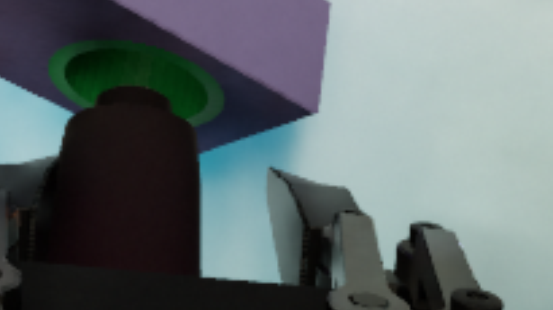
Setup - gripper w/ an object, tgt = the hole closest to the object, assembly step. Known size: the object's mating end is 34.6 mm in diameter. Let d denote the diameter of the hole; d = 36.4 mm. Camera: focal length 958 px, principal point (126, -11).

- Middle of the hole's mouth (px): (135, 87)
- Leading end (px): (133, 100)
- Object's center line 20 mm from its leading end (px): (128, 177)
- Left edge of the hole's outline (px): (63, 70)
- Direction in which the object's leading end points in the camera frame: [0.07, -0.83, 0.55]
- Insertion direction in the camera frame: [0.21, -0.82, 0.53]
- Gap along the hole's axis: 4 mm
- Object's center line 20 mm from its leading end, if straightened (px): (116, 175)
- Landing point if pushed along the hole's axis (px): (136, 87)

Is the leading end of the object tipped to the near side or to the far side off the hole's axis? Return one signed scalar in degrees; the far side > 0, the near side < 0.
1

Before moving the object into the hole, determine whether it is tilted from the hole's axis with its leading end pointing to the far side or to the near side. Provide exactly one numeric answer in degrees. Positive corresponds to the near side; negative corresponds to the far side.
-1

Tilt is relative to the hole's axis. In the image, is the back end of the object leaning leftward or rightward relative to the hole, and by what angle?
Rightward, 8°
